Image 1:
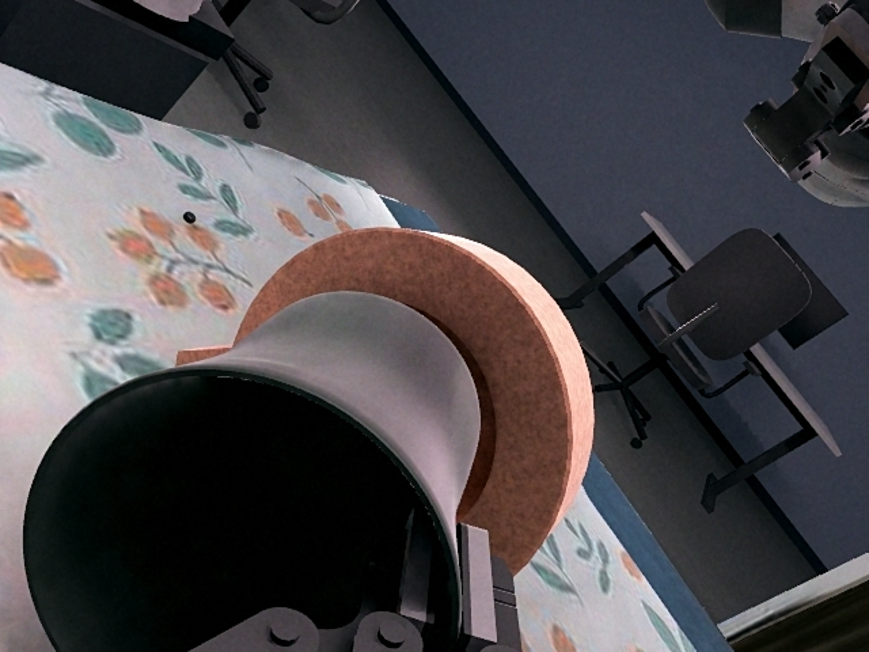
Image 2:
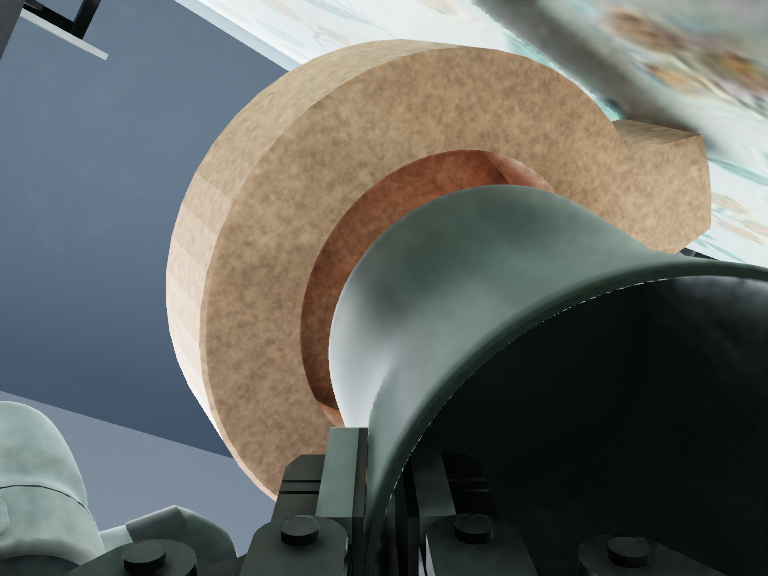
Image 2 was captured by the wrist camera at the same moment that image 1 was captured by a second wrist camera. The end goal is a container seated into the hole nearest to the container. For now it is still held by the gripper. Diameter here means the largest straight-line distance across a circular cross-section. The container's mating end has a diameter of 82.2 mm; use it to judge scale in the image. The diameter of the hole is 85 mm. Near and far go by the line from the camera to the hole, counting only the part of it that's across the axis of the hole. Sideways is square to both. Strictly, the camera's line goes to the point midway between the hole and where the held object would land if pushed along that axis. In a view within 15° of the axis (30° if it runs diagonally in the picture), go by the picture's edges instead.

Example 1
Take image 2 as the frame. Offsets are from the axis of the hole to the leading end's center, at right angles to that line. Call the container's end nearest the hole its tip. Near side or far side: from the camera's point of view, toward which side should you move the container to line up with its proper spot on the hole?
Near side
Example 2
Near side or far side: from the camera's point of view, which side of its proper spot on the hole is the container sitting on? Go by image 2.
Far side
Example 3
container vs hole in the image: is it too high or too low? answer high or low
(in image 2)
low
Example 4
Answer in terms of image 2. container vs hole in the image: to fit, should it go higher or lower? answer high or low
high
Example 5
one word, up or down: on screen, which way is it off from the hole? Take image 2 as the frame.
down
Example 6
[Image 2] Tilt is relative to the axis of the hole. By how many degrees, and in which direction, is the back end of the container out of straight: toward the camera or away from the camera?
16°, toward the camera
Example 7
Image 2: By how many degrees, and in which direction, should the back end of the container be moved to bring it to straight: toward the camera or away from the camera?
16°, away from the camera
